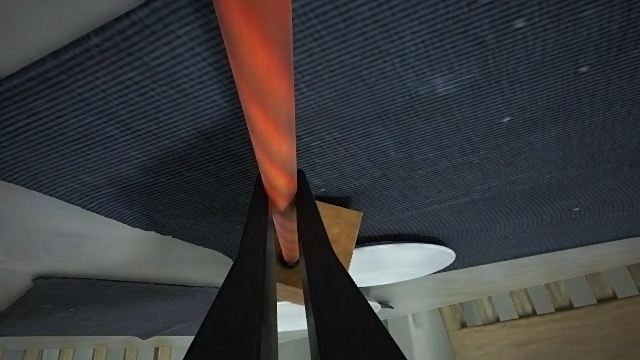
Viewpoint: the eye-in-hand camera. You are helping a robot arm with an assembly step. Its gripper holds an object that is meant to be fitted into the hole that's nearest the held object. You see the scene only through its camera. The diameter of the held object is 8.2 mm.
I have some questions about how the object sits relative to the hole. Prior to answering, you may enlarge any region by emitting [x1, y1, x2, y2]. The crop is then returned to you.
[230, 210, 330, 310]
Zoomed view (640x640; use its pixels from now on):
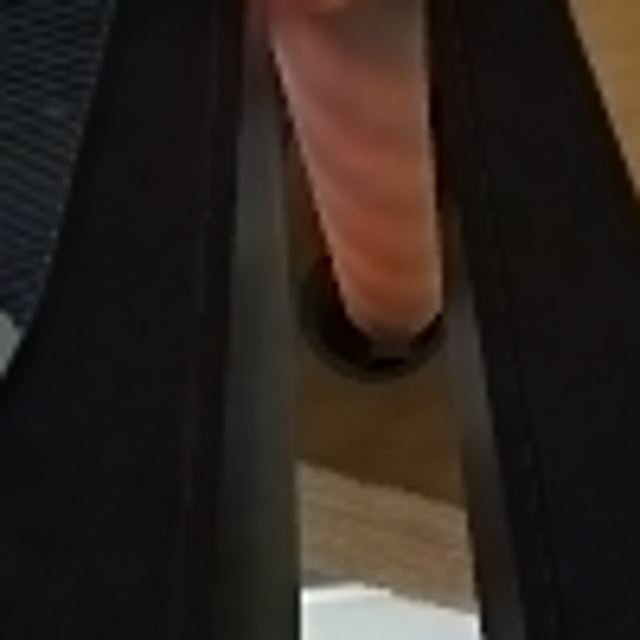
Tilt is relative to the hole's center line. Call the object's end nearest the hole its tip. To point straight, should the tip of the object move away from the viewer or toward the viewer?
toward
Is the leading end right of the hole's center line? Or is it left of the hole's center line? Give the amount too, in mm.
Right, 1.5 mm
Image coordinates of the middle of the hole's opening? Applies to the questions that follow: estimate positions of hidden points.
(376, 306)
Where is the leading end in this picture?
(393, 289)
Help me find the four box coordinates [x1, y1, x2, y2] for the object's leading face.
[342, 239, 443, 340]
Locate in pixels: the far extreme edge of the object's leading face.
(386, 239)
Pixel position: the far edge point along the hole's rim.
(368, 244)
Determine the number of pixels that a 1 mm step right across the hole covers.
12.2
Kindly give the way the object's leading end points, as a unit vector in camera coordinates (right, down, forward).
[-0.04, 0.29, 0.96]
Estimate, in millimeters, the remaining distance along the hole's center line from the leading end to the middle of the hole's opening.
3.6 mm
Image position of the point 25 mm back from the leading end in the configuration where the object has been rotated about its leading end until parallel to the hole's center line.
(381, 198)
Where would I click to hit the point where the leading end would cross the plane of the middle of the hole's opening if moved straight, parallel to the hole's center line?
(394, 301)
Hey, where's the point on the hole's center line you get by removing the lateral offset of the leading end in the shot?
(374, 294)
